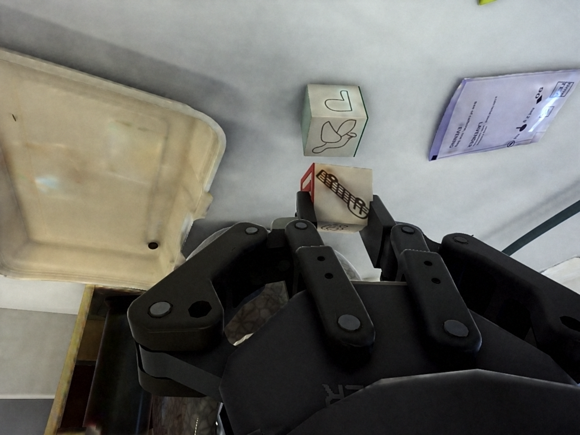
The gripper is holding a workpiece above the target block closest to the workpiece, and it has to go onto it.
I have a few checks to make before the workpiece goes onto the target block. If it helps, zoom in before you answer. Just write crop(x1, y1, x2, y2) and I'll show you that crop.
crop(230, 100, 400, 270)
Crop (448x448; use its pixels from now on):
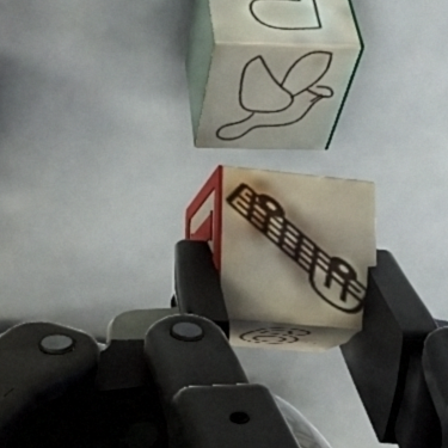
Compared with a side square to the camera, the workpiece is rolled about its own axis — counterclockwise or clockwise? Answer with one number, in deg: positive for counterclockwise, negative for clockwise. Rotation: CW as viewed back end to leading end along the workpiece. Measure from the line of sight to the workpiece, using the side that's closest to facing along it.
-17
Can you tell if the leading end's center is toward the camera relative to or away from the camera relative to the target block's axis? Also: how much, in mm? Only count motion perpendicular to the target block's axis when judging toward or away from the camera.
2.1 mm away
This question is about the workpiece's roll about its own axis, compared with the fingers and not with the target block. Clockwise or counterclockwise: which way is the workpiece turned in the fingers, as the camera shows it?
clockwise
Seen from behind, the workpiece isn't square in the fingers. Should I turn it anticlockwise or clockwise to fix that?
anticlockwise
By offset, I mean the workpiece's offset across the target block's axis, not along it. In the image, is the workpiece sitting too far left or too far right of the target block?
Left
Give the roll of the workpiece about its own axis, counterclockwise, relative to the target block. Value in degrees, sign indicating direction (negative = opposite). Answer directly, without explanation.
-4
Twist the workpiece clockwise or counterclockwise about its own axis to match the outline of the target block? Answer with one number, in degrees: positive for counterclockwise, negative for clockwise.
4
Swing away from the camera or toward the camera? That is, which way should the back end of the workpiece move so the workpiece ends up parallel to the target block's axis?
toward
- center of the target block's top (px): (275,100)
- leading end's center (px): (274,196)
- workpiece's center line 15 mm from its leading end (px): (273,268)
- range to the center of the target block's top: 19.8 cm
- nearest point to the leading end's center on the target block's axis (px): (293,184)
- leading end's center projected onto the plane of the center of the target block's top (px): (258,112)
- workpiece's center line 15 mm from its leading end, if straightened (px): (286,254)
